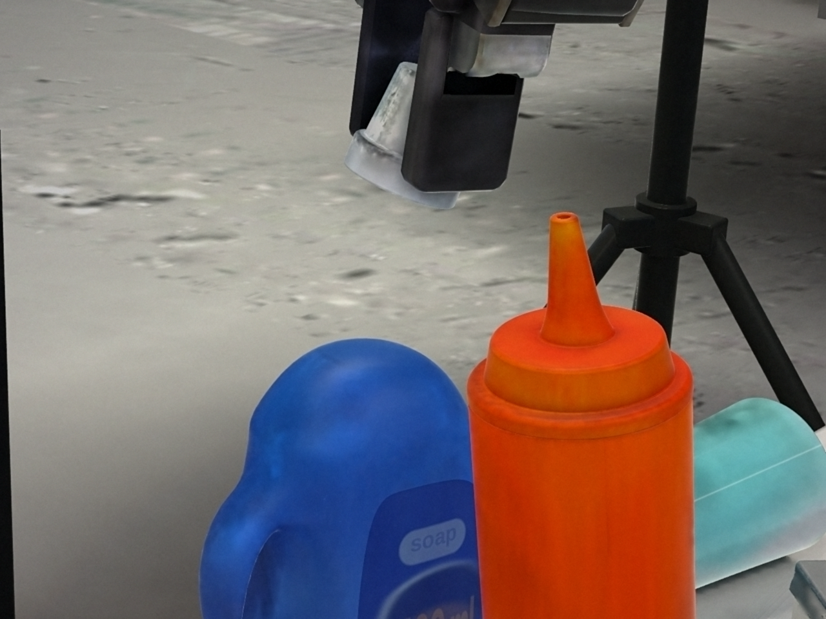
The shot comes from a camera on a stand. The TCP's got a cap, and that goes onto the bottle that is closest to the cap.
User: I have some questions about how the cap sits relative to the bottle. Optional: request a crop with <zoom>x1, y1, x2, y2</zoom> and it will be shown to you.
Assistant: <zoom>260, 100, 580, 420</zoom>
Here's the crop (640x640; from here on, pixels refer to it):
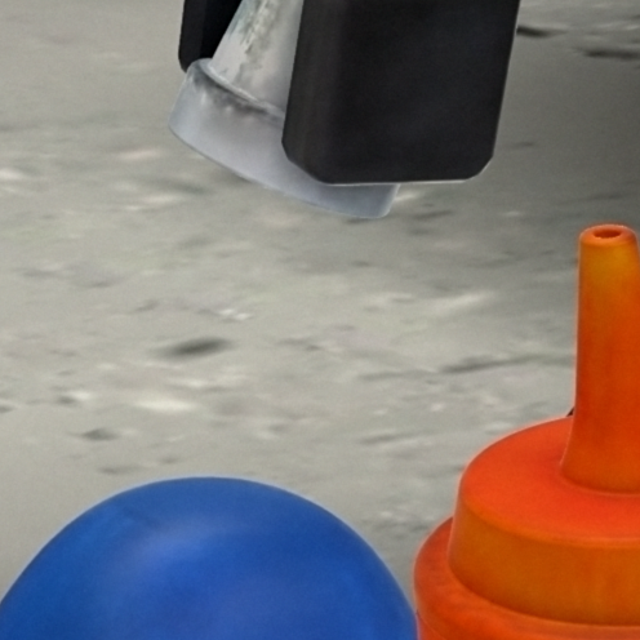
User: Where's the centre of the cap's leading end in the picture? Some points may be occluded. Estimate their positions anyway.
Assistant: [276, 169]
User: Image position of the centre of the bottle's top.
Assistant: [195, 495]
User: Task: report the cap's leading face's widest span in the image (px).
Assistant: 239 px
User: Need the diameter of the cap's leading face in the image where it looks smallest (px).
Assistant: 44 px
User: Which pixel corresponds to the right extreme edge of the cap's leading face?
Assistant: [387, 213]
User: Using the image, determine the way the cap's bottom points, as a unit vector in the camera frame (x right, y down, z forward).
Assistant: [-0.38, 0.89, 0.24]
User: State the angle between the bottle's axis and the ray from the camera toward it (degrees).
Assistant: 68°
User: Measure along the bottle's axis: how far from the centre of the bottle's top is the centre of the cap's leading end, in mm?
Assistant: 37.6 mm
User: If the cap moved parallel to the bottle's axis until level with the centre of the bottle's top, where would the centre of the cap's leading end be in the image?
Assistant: [259, 497]
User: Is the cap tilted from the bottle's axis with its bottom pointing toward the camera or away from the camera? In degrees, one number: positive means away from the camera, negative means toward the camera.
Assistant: -6
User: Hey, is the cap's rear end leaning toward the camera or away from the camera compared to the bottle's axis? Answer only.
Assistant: away
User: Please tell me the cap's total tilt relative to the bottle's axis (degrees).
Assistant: 20°
